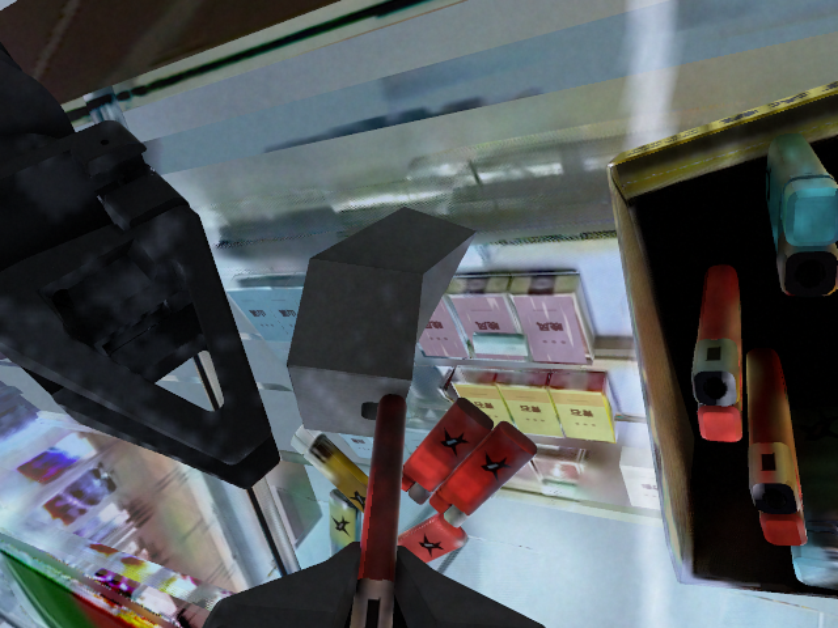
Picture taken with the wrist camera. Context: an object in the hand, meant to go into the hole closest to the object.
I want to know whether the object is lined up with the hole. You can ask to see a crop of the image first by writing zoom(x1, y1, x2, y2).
zoom(200, 308, 520, 628)
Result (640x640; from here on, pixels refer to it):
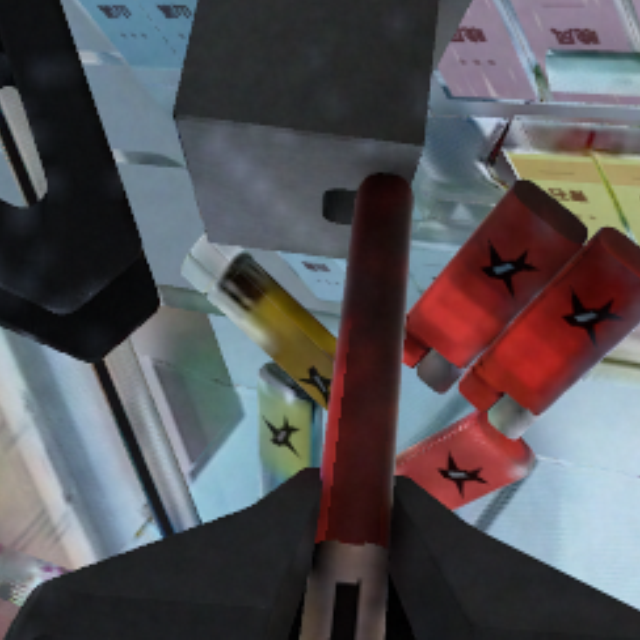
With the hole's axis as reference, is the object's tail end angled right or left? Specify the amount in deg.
0 degrees
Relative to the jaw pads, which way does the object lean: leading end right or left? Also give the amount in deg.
1 degree right
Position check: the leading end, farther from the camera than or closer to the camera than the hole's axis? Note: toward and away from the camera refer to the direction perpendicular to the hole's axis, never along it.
Closer
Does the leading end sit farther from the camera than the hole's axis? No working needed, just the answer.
No
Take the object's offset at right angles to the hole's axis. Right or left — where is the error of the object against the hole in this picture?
Right
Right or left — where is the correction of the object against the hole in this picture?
Left
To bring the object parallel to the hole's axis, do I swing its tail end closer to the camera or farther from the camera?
Farther
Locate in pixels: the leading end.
(382, 213)
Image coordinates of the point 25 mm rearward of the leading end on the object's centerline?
(370, 331)
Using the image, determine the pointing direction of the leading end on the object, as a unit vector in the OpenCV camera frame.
[0.04, -0.61, 0.79]
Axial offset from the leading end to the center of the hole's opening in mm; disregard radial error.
5 mm
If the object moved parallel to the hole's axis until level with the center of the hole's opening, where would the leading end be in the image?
(385, 186)
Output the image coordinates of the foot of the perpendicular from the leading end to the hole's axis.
(346, 234)
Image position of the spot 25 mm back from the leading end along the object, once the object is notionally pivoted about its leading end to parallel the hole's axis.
(365, 357)
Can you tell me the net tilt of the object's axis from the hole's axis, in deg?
25
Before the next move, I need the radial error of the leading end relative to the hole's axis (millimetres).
18
